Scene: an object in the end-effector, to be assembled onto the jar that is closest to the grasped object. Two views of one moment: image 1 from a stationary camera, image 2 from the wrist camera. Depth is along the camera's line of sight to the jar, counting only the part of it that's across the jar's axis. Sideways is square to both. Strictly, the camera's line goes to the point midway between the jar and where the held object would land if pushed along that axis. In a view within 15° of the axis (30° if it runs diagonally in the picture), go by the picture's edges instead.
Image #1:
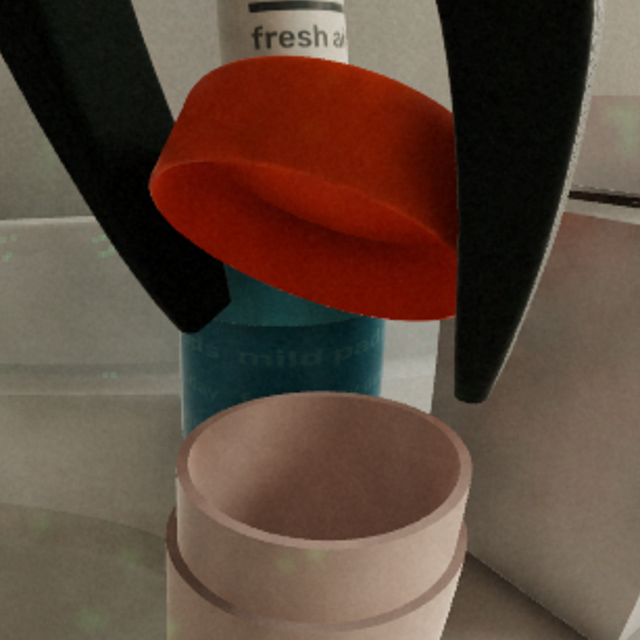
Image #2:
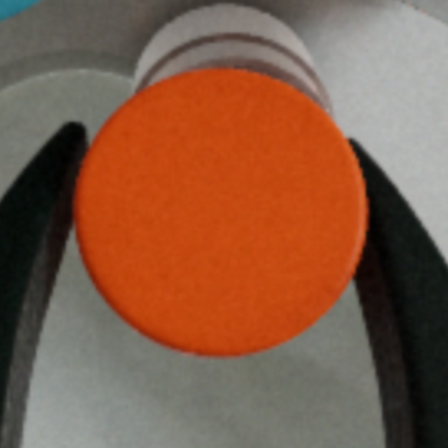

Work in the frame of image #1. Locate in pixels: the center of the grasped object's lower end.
x=309, y=253

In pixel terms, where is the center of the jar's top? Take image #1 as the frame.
x=325, y=455

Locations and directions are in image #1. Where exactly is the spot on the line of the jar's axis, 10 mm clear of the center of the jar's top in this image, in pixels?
x=329, y=403

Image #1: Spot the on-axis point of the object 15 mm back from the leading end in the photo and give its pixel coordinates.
x=337, y=171

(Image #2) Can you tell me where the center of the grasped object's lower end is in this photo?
x=218, y=223

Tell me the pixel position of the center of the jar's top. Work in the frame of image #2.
x=233, y=158

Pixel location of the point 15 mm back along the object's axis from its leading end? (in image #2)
x=220, y=208

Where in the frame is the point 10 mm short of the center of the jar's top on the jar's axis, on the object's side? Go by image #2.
x=235, y=175

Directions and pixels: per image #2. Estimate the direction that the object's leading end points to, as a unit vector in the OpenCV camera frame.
[0.04, 0.21, 0.98]

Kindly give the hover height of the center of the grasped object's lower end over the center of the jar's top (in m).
0.0346 m

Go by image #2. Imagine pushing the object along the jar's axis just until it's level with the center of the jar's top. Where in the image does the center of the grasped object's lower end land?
x=214, y=158

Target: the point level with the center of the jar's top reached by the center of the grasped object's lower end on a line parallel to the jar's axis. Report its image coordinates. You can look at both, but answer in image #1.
x=302, y=447

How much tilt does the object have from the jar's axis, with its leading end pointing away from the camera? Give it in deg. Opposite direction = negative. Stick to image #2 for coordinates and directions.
38
